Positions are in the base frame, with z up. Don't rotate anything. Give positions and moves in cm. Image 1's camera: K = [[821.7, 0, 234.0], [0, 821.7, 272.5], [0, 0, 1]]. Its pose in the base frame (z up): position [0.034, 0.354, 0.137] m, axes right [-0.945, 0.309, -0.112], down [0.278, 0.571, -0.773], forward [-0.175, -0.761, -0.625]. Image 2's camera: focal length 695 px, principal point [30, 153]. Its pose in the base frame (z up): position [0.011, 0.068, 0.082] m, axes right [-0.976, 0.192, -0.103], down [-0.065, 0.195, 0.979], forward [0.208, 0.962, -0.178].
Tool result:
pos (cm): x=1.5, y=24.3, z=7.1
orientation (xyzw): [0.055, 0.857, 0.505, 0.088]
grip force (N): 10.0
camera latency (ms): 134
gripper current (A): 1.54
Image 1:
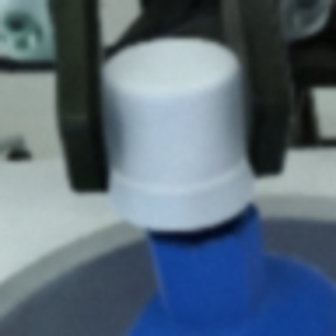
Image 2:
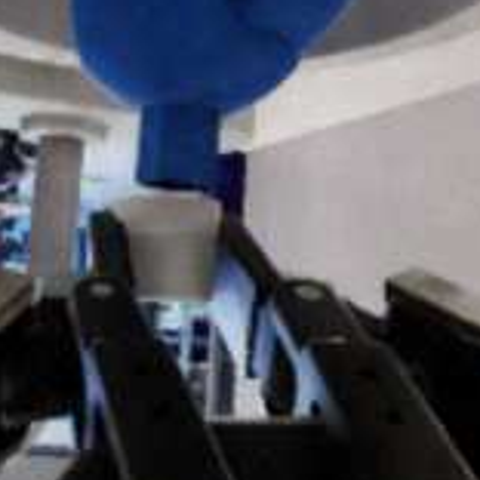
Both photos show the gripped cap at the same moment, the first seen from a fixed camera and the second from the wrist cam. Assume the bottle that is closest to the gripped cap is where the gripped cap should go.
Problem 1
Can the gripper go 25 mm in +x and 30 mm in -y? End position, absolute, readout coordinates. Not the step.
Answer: x=4.0, y=21.3, z=7.1
